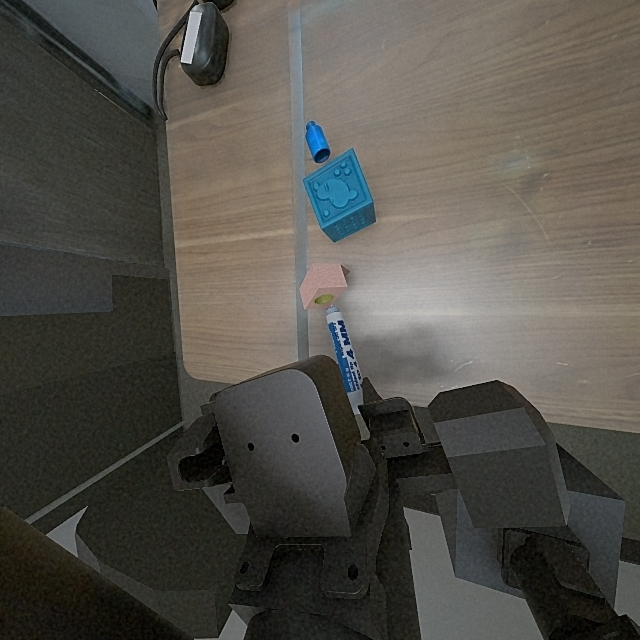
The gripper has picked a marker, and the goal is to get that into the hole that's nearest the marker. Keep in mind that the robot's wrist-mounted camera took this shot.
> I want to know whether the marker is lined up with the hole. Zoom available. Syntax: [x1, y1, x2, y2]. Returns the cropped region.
[290, 260, 390, 360]
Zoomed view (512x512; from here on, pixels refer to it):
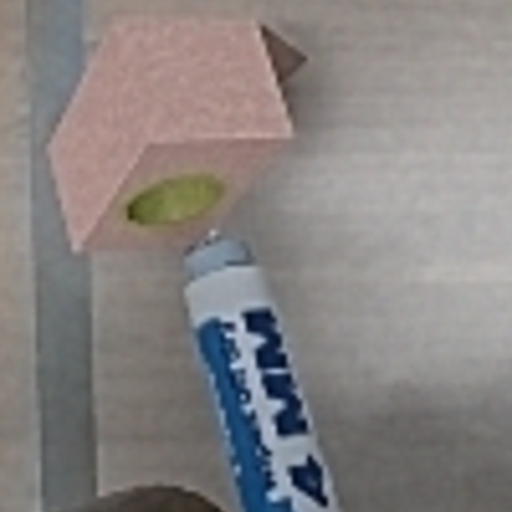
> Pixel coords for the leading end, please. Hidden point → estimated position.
[211, 238]
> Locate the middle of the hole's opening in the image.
[172, 202]
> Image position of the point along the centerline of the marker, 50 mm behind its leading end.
[282, 478]
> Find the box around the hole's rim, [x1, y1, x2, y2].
[126, 178, 218, 224]
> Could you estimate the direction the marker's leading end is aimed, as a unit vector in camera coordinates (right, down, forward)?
[-0.25, -0.92, 0.31]
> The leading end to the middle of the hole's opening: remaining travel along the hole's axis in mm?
4 mm
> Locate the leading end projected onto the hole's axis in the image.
[178, 222]
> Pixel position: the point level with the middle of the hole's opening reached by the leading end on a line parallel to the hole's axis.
[206, 218]
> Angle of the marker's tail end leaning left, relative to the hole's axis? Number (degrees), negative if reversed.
0
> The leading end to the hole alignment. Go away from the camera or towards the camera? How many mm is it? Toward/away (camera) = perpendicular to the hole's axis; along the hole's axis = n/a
Unclear from this view: probably between 22 mm towards and 11 mm towards. I'd look again from closer, or from another side.
